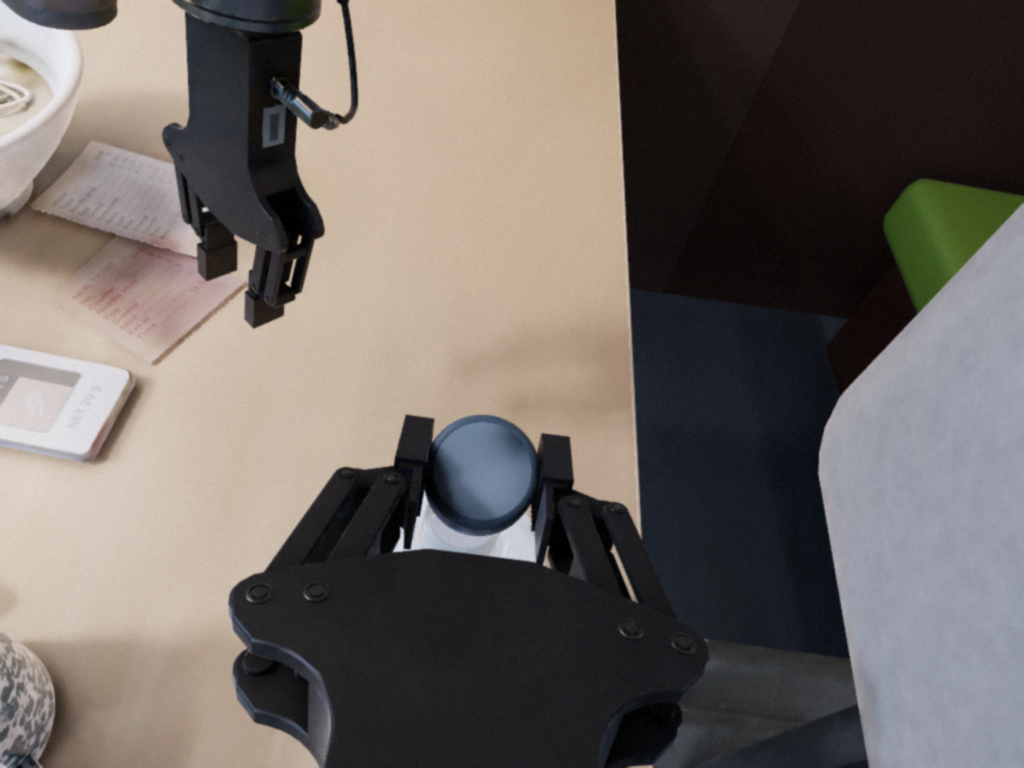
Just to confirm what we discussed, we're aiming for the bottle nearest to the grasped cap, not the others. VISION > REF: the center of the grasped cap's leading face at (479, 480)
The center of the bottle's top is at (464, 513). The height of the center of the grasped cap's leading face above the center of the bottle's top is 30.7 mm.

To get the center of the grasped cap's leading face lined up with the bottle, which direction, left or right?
Left
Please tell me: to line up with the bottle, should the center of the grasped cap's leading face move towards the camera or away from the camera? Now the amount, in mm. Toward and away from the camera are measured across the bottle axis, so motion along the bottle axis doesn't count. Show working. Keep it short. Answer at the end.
Lower end at (479, 480), bottle at (464, 513)
Gap along the axis ≈ 30.7 mm
Pushed straight on, it lands at (468, 524)
Its miss has a component of 9.7 px towards the camera
Scale that way ≈ 2.94 px/mm
Offset = 9.7 / 2.94 = 3.3 mm
Final answer: Away, 3.3 mm
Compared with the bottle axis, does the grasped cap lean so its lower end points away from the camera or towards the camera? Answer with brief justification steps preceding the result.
If it were straight, the grasped cap would be seen about 28° from end-on
It's seen about 9° from end-on
Its back end leans 28 - 9 = 19° towards the camera, so its lower end points away from the camera
Final answer: Away
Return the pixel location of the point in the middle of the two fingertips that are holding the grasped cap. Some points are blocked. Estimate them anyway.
(483, 454)
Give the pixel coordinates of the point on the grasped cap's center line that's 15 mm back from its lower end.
(482, 471)
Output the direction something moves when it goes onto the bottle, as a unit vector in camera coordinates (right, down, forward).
[-0.15, 0.56, 0.81]
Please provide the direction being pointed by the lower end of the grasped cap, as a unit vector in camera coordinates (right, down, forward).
[-0.09, 0.28, 0.96]
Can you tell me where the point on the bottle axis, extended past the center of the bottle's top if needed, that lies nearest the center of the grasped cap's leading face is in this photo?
(474, 468)
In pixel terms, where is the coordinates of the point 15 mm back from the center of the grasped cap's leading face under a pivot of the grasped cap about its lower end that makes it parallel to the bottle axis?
(485, 454)
